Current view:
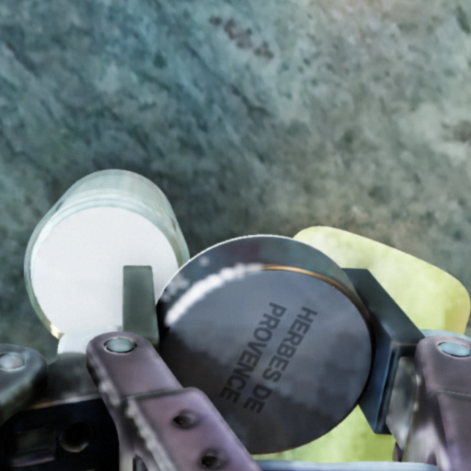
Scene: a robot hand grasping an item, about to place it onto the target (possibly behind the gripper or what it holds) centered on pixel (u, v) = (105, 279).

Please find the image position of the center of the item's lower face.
[253, 331]
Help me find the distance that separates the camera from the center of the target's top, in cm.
17.9 cm
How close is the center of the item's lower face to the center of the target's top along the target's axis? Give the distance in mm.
Unclear when looking along the axis: probably 13 to 32 mm. A look from the side would settle it.
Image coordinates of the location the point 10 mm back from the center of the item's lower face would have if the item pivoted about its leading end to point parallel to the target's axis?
[261, 345]
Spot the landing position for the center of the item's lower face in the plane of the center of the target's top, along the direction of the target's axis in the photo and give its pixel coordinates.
[236, 302]
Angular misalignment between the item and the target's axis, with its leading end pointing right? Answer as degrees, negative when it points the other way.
0
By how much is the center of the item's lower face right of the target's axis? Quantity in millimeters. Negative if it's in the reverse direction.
32.8
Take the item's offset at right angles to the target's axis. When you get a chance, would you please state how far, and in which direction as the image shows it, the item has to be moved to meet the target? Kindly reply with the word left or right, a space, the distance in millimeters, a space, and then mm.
left 32.8 mm
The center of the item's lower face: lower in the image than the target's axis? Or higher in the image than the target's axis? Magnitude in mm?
lower, 5.6 mm
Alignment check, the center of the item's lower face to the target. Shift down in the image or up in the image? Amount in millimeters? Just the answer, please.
up, 5.6 mm
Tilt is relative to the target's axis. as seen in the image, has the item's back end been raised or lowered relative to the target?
it's been lowered.
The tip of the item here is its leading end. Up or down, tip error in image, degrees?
Up 12°
